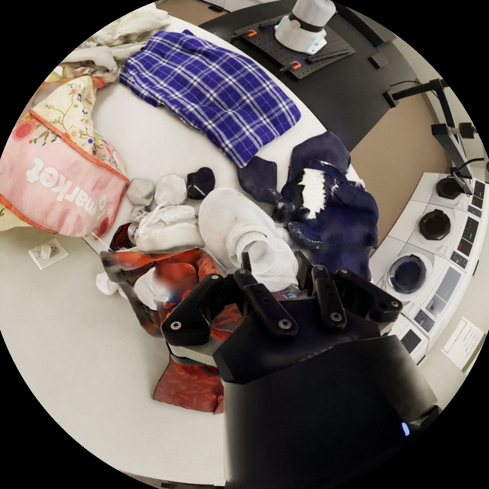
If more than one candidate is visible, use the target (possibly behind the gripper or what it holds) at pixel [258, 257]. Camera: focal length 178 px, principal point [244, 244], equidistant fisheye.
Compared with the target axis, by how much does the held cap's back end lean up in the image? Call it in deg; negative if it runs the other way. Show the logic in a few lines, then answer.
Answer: Leading end at [269, 258]
20 mm back along its center line: [273, 268]
If it were straight, that would be at [276, 267]
The difference has a component of 1.4 px down in the image
At about 1.03 px/mm, that's 1.4 / 1.03 = 1.4 mm
Its back end leans asin(1.4 / 20) = 4° that way, so its leading end points up in the image
Answer: -4

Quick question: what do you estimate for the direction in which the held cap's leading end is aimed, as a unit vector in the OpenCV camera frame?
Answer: [-0.04, -0.36, 0.93]

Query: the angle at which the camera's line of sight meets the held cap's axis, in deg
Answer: 28 deg

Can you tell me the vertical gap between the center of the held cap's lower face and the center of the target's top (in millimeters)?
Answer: 8.2 mm

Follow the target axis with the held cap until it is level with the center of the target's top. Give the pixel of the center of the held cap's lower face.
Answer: [267, 255]

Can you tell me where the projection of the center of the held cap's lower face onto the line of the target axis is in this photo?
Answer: [259, 260]
